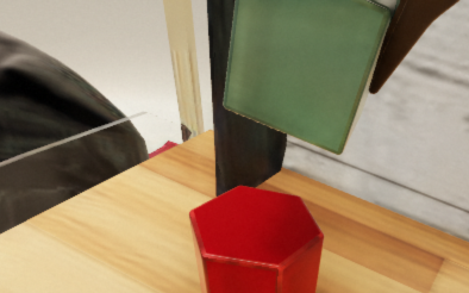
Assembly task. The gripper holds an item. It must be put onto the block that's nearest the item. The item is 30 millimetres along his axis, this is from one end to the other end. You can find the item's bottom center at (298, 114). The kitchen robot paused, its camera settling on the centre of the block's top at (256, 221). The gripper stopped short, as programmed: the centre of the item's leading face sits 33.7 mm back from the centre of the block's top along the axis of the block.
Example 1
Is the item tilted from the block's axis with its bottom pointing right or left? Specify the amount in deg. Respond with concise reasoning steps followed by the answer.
Bottom at (298, 114)
20 mm back along its center line: (320, 27)
If it were straight, that would be at (304, 23)
The difference has a component of 16.0 px right
At about 4.56 px/mm, that's 16.0 / 4.56 = 3.5 mm
Its rear end leans asin(3.5 / 20) = 10° that way, so its bottom points left
So: 10 degrees left
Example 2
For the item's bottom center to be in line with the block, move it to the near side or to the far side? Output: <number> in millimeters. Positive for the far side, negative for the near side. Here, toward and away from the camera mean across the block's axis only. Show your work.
Bottom at (298, 114), block at (256, 221)
Gap along the axis ≈ 33.7 mm
Pushed straight on, it lands at (291, 219)
Its miss has a component of 3.9 px to the far side
Scale that way ≈ 1.99 px/mm
Offset = 3.9 / 1.99 = 2.0 mm
So: -2.0
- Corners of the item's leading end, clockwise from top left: (220, 108), (263, 78), (359, 118), (340, 158)
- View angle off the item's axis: 69 degrees
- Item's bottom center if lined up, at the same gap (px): (255, 113)
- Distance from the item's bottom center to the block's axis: 10.7 mm
